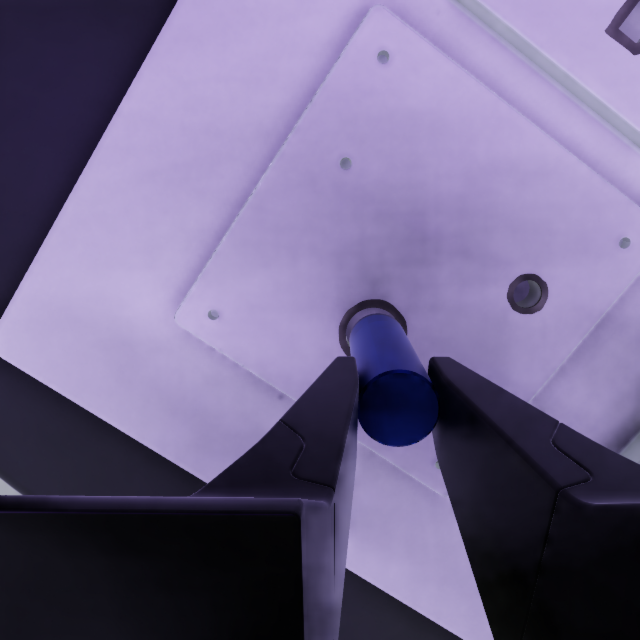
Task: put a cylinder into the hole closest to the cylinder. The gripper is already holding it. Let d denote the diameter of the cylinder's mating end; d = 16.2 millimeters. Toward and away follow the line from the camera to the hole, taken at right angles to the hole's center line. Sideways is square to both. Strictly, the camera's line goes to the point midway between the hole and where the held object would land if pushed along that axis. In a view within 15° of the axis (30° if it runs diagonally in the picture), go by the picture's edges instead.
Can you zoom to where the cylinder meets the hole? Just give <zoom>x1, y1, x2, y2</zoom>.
<zoom>270, 260, 440, 430</zoom>
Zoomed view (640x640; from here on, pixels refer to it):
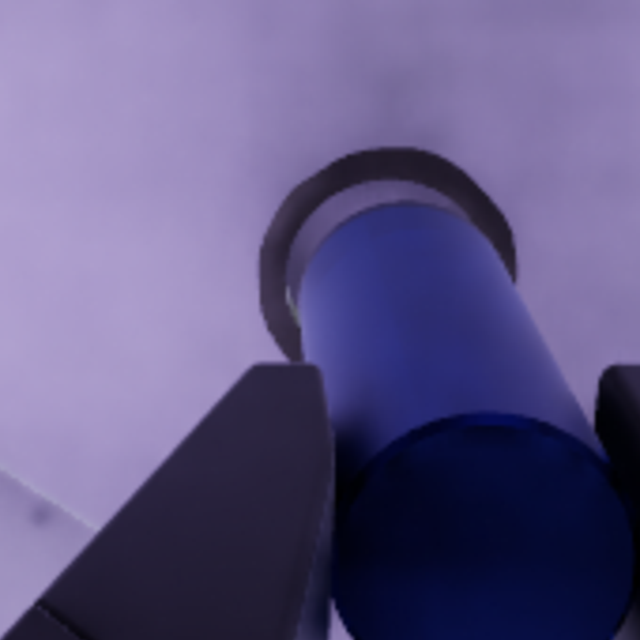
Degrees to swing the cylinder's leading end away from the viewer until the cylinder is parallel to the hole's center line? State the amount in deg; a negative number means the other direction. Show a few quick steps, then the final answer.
If it were straight, the cylinder would be seen about 17° from end-on
It's seen about 16° from end-on
Its tail end leans 17 - 16 = 1° toward the viewer, so its leading end points away from the viewer
Final answer: -1
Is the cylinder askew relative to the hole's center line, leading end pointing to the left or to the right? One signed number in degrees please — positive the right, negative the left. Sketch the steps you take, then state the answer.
Leading end at (403, 301)
30 mm back along its center line: (442, 431)
If it were straight, that would be at (452, 431)
The difference has a component of 8.6 px to the left
At about 16.31 px/mm, that's 8.6 / 16.31 = 0.5 mm
Its tail end leans asin(0.5 / 30) = 1° that way, so its leading end points to the right
Final answer: 1
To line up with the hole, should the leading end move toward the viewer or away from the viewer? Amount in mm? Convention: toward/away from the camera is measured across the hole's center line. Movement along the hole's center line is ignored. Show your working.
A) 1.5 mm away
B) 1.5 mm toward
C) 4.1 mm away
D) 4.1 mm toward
Leading end at (403, 301), hole at (387, 279)
Gap along the axis ≈ 12.7 mm
Pushed straight in, it lands at (388, 260)
Its miss has a component of 16.9 px toward the viewer
Scale that way ≈ 11.5 px/mm
Offset = 16.9 / 11.5 = 1.5 mm
Final answer: A
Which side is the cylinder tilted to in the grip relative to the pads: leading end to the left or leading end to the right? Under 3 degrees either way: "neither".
neither
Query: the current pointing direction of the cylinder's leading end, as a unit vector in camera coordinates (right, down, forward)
[0.03, -0.23, 0.97]
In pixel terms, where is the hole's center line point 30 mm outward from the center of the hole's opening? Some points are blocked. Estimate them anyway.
(427, 391)
